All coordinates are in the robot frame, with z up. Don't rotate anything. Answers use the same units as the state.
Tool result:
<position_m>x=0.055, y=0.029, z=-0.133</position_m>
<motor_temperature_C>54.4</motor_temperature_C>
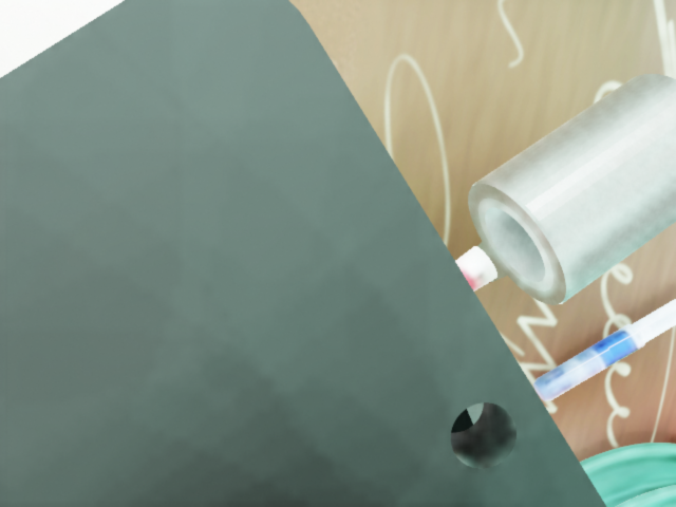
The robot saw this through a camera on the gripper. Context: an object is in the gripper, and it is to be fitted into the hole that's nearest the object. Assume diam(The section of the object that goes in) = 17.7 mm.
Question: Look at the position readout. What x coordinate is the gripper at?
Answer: 0.055 m
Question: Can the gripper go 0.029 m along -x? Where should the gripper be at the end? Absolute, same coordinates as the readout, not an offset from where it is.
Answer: x=0.026, y=0.029, z=-0.133
